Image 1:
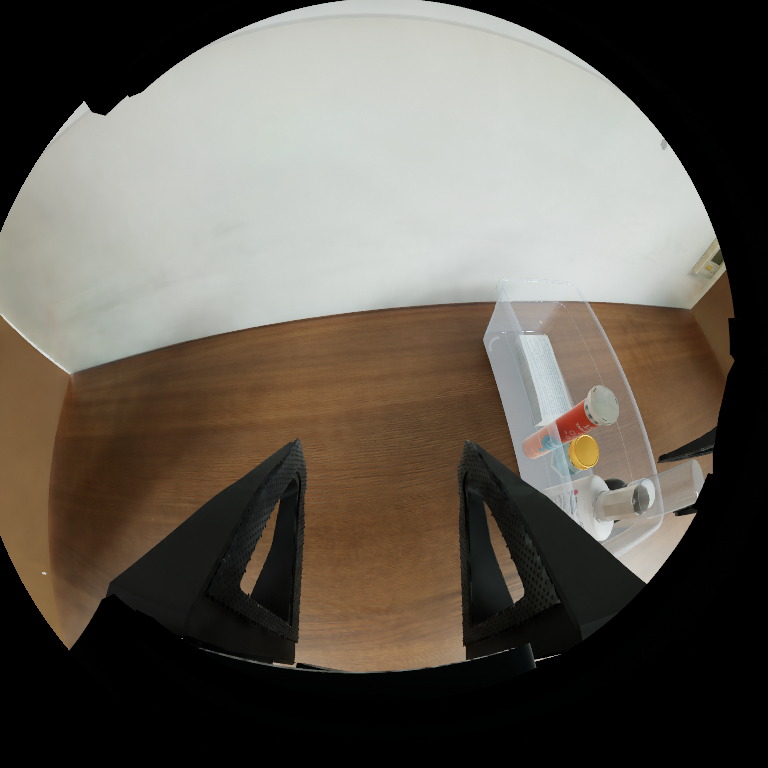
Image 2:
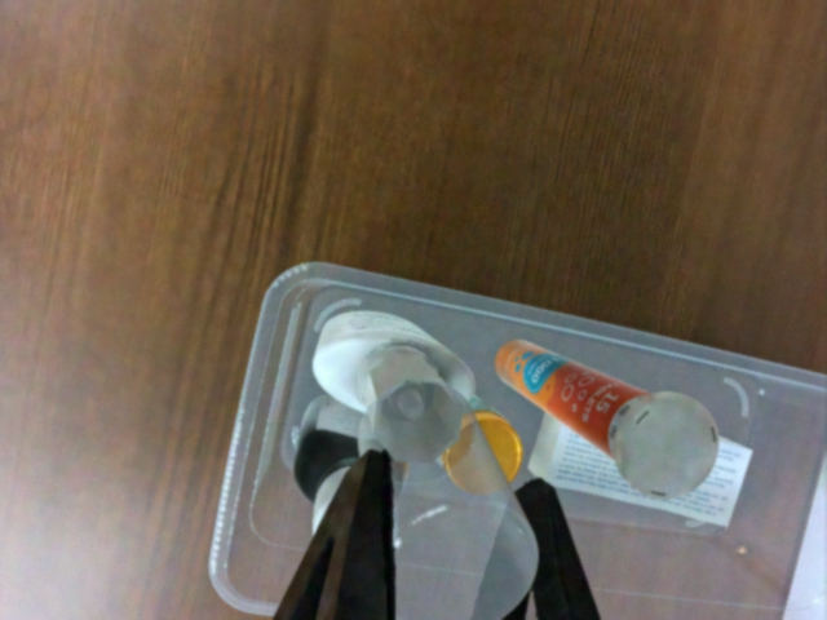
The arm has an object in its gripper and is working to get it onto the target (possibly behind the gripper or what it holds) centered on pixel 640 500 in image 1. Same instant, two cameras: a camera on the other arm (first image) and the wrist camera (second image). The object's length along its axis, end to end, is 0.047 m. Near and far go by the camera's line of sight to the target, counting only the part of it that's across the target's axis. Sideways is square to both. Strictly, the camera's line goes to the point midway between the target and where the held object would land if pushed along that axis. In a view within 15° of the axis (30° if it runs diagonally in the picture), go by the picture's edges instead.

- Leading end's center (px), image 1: [647, 498]
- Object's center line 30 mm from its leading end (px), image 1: [679, 486]
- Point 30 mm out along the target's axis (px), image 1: [669, 493]
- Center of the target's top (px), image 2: [418, 419]
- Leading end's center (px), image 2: [417, 434]
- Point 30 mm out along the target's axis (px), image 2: [441, 463]
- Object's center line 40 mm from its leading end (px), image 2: [452, 547]
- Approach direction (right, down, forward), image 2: [-0.15, -0.09, 0.98]
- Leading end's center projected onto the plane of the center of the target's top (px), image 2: [414, 427]
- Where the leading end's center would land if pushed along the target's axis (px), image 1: [642, 499]
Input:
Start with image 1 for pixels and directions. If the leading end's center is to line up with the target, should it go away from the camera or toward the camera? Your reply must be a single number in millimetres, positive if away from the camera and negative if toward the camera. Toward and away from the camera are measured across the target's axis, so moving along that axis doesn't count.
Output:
-2.4
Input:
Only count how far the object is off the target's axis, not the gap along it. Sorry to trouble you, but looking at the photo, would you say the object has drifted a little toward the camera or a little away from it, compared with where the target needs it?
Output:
away
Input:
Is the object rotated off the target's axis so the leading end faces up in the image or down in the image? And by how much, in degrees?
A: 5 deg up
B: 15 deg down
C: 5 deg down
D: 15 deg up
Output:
C
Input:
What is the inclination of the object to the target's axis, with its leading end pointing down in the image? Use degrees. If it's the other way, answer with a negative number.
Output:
5
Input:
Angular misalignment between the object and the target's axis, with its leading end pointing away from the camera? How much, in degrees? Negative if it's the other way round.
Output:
-11
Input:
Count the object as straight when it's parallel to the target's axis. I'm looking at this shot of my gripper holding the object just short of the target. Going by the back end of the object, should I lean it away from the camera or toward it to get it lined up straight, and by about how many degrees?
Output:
Toward the camera, 11°
